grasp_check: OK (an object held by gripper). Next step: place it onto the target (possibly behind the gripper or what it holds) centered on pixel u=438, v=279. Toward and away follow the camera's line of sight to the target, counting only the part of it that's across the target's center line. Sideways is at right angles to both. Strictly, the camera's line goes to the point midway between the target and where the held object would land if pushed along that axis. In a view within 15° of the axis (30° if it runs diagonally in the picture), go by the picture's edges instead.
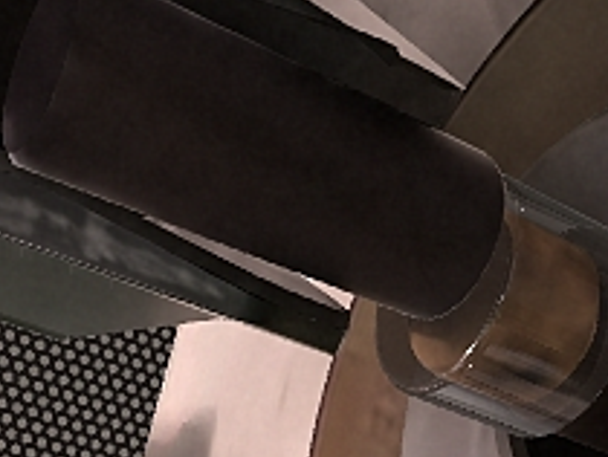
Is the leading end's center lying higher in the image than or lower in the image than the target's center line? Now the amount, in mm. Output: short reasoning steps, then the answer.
Leading end at (452, 238), target at (438, 279)
Gap along the axis ≈ 0.6 mm
Pushed straight on, it lands at (456, 240)
Its miss has a component of 43.2 px toward the top of the picture
Scale that way ≈ 9.9 px/mm
Offset = 43.2 / 9.9 = 4.4 mm
Final answer: Higher, 4.4 mm

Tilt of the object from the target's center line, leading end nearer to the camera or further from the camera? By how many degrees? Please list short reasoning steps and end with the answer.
If it were straight, the object would be seen about 59° from end-on
It's seen about 59° from end-on
Its tail end leans 59 - 59 = 0°
Final answer: 0°

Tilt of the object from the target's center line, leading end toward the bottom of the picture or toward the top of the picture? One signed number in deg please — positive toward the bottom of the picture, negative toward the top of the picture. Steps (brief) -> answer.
Leading end at (452, 238)
30 mm back along its center line: (193, 126)
If it were straight, that would be at (195, 119)
The difference has a component of 7.7 px toward the bottom of the picture
At about 11.28 px/mm, that's 7.7 / 11.28 = 0.7 mm
Its tail end leans asin(0.7 / 30) = 1° that way, so its leading end points toward the top of the picture
Final answer: -1
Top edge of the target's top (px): (487, 167)
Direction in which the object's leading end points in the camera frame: [0.82, 0.21, 0.53]
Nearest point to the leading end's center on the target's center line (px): (434, 277)
